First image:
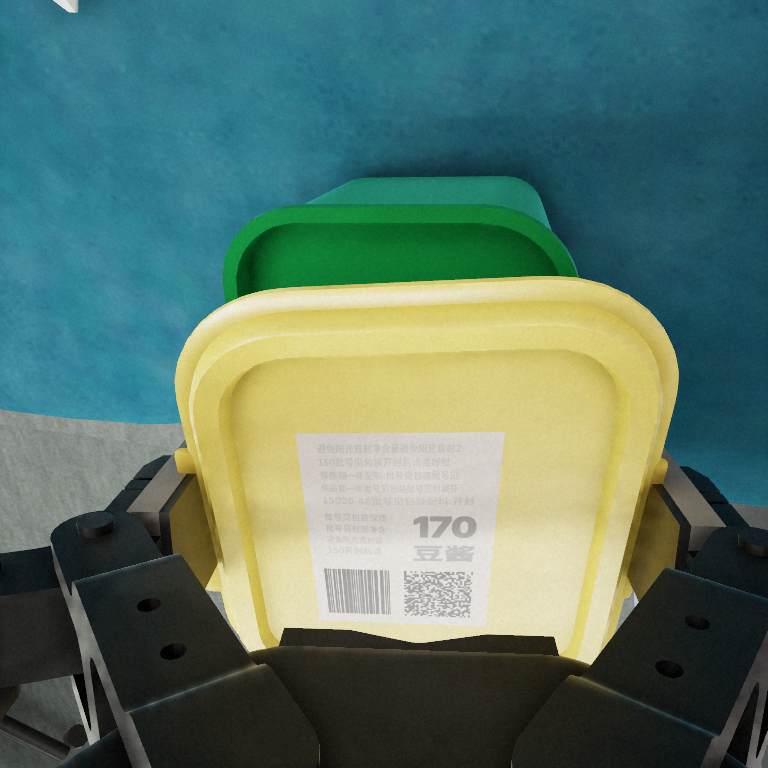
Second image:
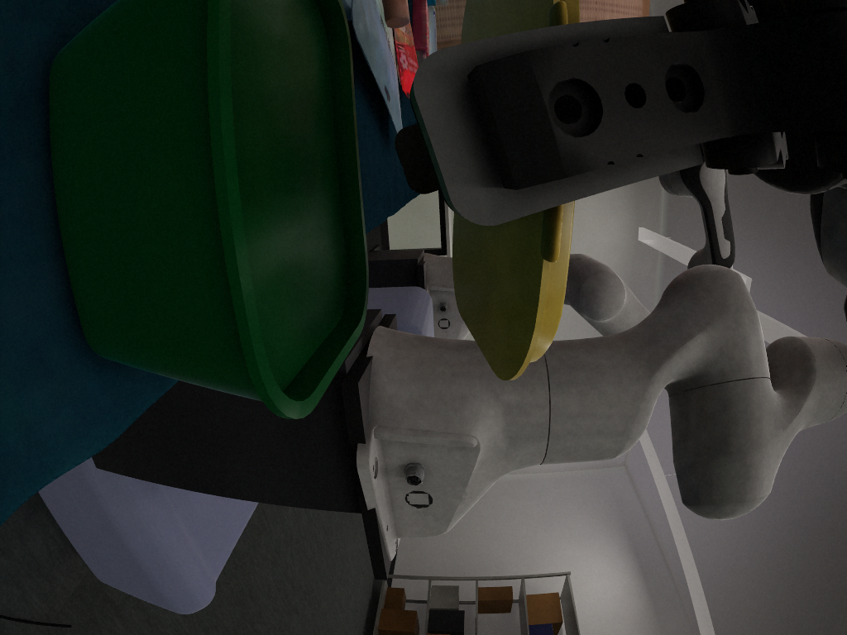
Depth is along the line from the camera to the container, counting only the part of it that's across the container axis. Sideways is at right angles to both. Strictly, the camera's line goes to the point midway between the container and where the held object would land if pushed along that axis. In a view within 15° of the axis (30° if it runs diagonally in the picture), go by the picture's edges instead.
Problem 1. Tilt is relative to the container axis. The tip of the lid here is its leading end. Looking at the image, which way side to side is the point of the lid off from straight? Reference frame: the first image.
Left

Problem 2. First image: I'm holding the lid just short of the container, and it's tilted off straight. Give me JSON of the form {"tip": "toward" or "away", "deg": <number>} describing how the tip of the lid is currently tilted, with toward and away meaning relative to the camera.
{"tip": "toward", "deg": 2.6}

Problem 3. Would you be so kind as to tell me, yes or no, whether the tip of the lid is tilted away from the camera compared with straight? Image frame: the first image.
No

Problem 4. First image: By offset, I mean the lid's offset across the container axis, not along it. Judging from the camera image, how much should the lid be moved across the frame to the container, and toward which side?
10.5 mm toward the left

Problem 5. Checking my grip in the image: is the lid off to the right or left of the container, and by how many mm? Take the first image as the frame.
Right, 10.5 mm

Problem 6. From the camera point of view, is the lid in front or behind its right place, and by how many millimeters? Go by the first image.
In front, 5.9 mm

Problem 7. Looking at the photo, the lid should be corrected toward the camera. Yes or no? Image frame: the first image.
No

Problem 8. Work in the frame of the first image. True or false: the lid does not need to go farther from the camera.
False
